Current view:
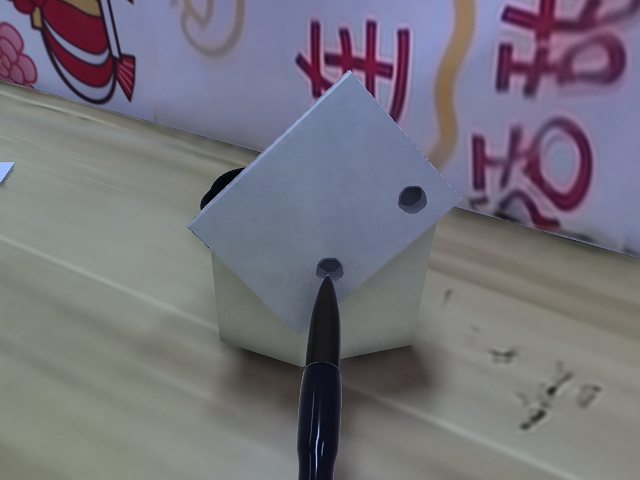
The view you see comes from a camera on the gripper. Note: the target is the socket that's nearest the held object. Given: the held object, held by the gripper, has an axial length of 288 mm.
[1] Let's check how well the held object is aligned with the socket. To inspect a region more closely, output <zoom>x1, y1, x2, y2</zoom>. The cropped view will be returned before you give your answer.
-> <zoom>280, 220, 420, 360</zoom>
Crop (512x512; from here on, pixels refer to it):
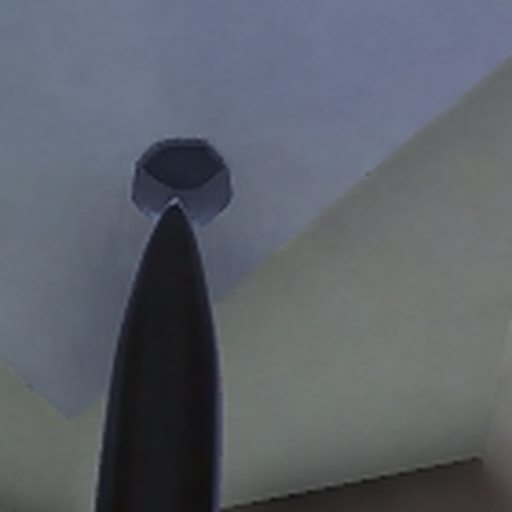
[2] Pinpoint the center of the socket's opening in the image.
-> (181, 183)
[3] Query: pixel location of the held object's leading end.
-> (175, 201)
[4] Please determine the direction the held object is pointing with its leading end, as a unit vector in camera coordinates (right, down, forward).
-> [0.05, -0.65, 0.76]
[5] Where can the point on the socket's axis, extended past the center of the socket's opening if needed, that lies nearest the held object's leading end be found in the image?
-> (180, 203)
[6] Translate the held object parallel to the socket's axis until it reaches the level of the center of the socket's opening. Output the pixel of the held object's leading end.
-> (176, 181)
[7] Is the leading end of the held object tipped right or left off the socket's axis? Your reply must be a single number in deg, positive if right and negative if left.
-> 1
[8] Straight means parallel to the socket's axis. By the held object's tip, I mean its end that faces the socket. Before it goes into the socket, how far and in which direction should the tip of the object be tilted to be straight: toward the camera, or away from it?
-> 23° away from the camera
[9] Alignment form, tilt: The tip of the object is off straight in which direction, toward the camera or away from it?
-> The tip is off straight by 23° toward the camera.
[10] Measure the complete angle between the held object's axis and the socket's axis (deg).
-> 23°
